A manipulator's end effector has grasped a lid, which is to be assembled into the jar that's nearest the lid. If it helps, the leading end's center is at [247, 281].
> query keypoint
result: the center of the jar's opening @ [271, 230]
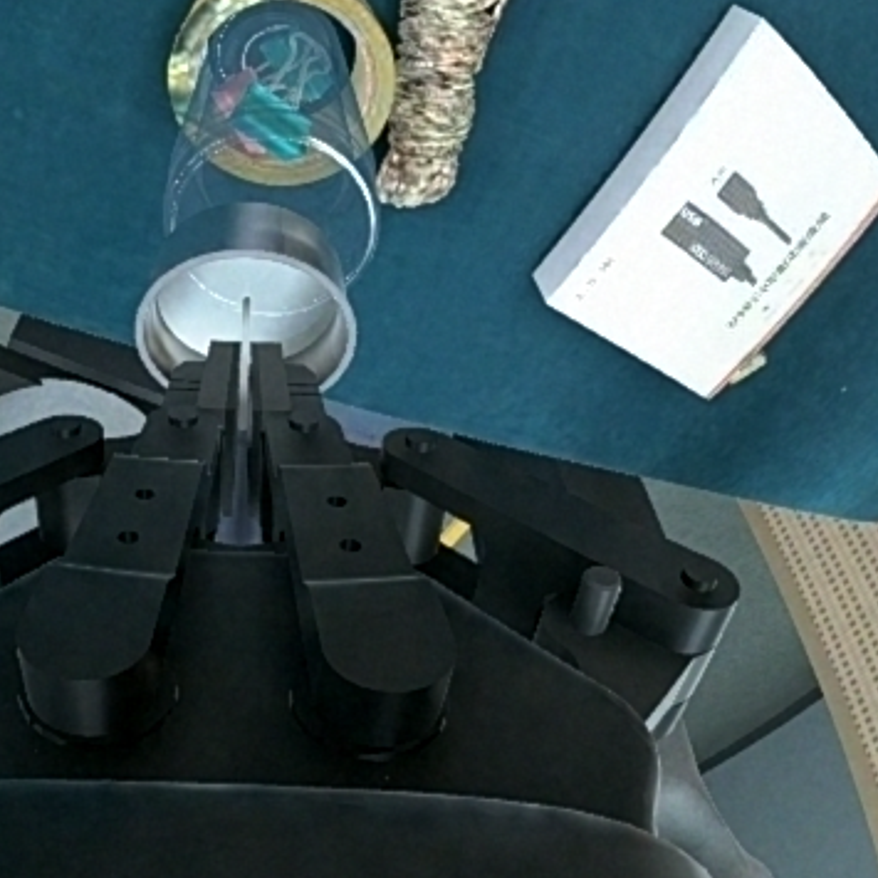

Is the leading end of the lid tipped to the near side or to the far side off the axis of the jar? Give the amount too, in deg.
Near side, 5°
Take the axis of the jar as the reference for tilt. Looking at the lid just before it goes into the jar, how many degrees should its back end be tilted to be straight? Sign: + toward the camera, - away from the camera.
+5°
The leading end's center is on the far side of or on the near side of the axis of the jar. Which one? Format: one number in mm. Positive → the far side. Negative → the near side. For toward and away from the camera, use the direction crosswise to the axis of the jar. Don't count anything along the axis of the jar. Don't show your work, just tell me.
0
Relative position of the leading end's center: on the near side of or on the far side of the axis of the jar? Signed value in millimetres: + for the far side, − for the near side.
0
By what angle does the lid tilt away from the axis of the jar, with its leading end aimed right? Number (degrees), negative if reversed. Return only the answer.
-1
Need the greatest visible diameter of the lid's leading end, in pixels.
189 px
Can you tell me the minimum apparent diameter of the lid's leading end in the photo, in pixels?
148 px
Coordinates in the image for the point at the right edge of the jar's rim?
[367, 235]
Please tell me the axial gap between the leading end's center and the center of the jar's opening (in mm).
26 mm
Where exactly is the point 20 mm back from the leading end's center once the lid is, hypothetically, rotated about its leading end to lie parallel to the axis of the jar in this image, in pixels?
[243, 330]
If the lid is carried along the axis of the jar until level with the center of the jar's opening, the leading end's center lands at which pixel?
[251, 231]
